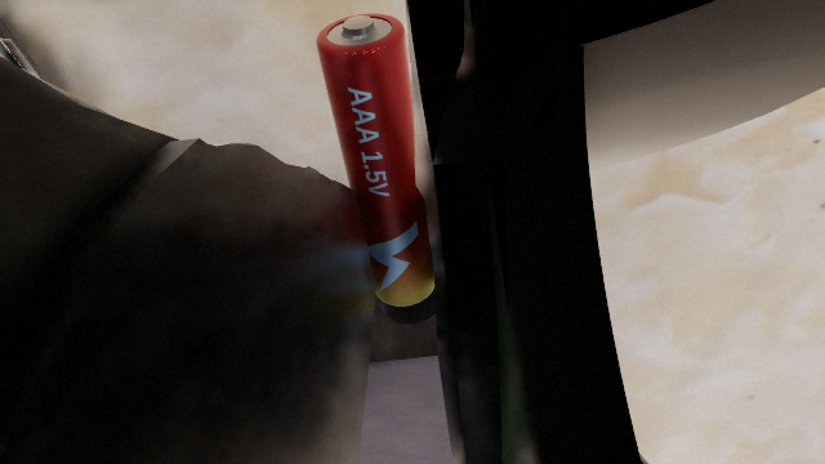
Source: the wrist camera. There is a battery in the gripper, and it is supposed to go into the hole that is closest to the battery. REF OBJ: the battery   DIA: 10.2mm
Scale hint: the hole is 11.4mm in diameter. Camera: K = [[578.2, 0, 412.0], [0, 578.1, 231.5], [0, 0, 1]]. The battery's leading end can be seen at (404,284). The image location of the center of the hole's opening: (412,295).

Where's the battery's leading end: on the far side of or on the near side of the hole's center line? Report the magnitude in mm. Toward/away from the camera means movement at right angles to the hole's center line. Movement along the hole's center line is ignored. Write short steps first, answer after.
Leading end at (404,284), hole at (412,295)
Gap along the axis ≈ 5.7 mm
Pushed straight in, it lands at (413,304)
Its miss has a component of 7.8 px to the near side
Scale that way ≈ 4.65 px/mm
Offset = 7.8 / 4.65 = 1.7 mm
Answer: 1.7 mm to the near side

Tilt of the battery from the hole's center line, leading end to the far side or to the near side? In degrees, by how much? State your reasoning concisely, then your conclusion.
If it were straight, the battery would be seen about 39° from end-on
It's seen about 42° from end-on
Its rear end leans 42 - 39 = 3° to the far side, so its leading end points to the near side
Answer: 3° to the near side

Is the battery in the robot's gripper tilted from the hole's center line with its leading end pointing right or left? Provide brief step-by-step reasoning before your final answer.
Leading end at (404,284)
30 mm back along its center line: (377,129)
If it were straight, that would be at (346,144)
The difference has a component of 34.1 px right
At about 7.89 px/mm, that's 34.1 / 7.89 = 4.3 mm
Its rear end leans asin(4.3 / 30) = 8° that way, so its leading end points left
Answer: left
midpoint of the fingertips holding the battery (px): (388,173)
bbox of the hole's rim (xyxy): [381, 269, 445, 324]
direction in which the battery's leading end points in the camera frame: [0.11, 0.72, 0.68]
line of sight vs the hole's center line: 38°
